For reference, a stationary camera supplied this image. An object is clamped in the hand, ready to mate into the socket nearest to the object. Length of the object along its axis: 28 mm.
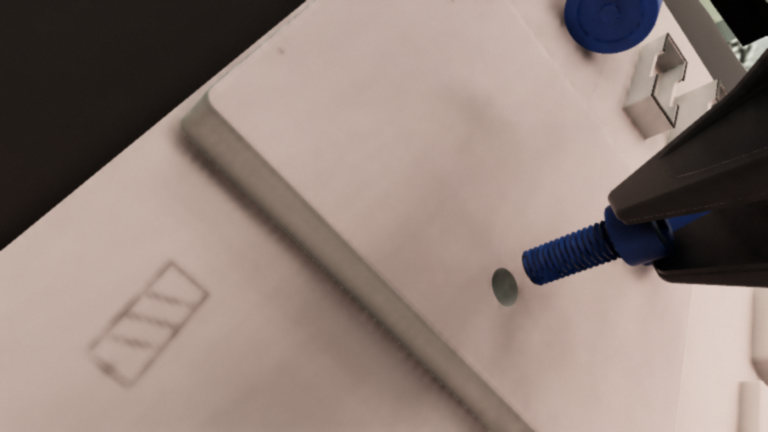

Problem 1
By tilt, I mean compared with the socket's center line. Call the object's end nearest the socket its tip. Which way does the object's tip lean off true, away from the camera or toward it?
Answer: Toward
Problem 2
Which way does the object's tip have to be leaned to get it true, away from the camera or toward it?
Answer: Away
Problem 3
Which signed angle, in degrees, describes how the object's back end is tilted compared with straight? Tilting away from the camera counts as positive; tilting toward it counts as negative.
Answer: +9°
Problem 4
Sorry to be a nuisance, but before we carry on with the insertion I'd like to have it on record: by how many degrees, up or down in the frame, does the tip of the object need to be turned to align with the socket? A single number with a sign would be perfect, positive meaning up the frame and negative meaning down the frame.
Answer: +5°
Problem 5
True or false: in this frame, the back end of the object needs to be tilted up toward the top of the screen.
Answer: False
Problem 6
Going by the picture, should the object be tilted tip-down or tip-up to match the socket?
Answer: tip-up
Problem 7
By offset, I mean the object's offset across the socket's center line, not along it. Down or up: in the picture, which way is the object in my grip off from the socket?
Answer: up
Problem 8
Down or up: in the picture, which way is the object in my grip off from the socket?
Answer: up
